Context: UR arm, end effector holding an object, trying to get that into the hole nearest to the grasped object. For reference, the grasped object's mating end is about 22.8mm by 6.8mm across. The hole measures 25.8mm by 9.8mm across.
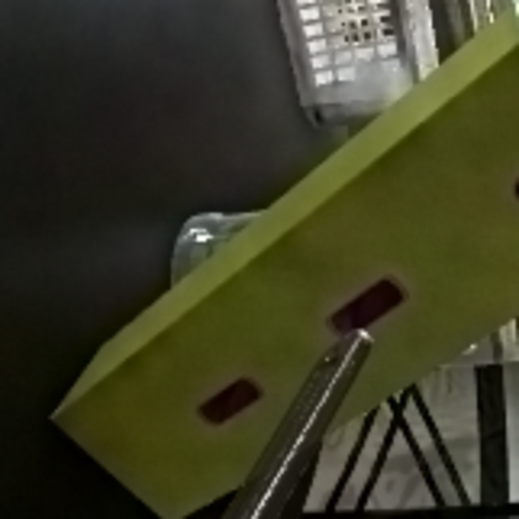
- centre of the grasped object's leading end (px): x=351, y=340
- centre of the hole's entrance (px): x=366, y=308
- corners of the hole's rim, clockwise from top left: x=326, y=318, x=386, y=276, x=407, y=297, x=347, y=339
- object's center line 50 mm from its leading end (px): x=289, y=447
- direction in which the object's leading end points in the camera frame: [0.43, -0.48, 0.76]
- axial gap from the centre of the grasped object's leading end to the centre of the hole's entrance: 9.3 mm
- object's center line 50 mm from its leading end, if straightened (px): x=321, y=444
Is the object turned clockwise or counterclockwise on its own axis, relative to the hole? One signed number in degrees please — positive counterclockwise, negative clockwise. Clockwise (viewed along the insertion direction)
3.5
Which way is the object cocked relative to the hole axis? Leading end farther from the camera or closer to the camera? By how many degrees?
closer, 5.9°
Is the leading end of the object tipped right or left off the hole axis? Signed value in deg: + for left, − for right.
-9.5
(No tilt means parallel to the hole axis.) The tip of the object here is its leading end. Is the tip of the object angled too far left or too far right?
Too far right
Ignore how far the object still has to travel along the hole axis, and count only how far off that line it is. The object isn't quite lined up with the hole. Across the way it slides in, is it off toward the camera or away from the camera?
away
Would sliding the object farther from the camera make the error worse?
Yes
